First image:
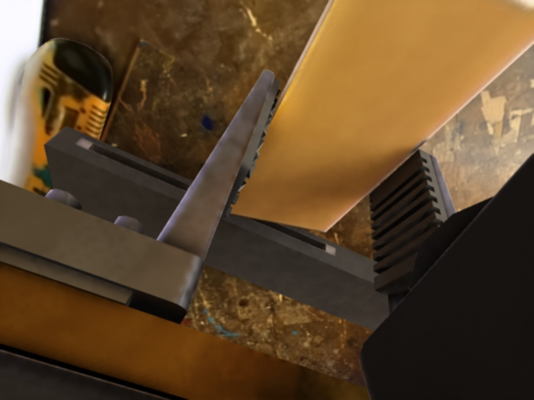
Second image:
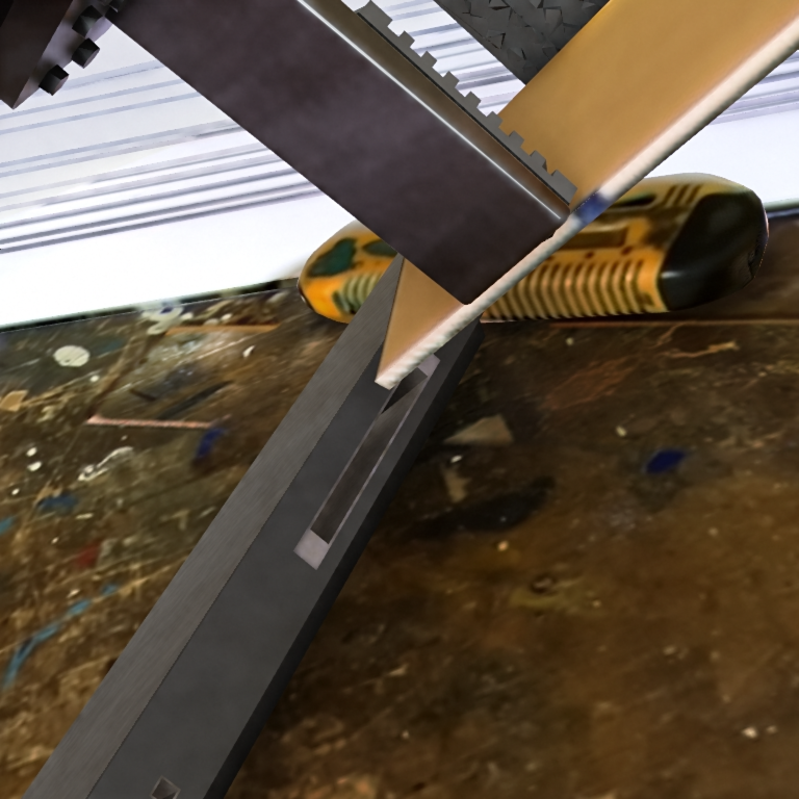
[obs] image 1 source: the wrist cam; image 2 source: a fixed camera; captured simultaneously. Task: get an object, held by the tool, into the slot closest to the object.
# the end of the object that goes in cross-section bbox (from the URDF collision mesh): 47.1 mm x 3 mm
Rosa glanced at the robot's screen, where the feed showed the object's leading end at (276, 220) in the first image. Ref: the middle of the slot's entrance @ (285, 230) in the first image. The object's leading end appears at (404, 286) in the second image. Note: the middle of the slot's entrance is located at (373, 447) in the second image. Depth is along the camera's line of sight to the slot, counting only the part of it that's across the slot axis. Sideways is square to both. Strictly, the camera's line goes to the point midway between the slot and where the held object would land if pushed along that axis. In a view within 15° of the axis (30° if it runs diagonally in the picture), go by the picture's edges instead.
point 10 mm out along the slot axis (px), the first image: (294, 220)
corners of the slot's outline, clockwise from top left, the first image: (244, 209), (326, 244), (325, 251), (242, 215)
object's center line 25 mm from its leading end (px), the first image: (305, 185)
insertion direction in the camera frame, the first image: [-0.39, 0.58, 0.72]
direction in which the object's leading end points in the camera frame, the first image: [-0.39, 0.57, 0.72]
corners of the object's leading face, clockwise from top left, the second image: (418, 193), (431, 202), (388, 390), (373, 382)
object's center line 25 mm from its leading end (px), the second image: (486, 210)
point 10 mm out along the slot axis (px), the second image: (402, 424)
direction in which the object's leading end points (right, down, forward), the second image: [-0.54, 0.44, 0.71]
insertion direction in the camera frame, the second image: [-0.55, 0.45, 0.70]
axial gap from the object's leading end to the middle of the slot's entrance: 23.8 mm
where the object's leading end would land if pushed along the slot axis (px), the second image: (335, 349)
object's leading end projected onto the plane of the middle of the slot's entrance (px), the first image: (256, 246)

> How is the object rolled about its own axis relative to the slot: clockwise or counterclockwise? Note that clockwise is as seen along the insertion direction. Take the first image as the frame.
counterclockwise

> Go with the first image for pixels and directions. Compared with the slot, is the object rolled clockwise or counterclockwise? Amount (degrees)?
15 degrees counterclockwise

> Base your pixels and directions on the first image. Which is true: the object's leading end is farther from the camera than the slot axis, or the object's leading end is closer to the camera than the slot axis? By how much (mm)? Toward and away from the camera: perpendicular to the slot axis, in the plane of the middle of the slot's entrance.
20.0 mm closer

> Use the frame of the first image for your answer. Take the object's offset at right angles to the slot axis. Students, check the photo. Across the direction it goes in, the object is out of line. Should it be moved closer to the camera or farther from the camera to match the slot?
Farther

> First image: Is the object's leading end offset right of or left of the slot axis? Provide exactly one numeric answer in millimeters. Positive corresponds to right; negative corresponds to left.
-6.1

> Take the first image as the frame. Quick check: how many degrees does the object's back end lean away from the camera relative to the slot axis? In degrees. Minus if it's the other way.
0

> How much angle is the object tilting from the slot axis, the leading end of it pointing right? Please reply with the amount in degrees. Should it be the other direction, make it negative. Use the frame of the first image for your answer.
-1
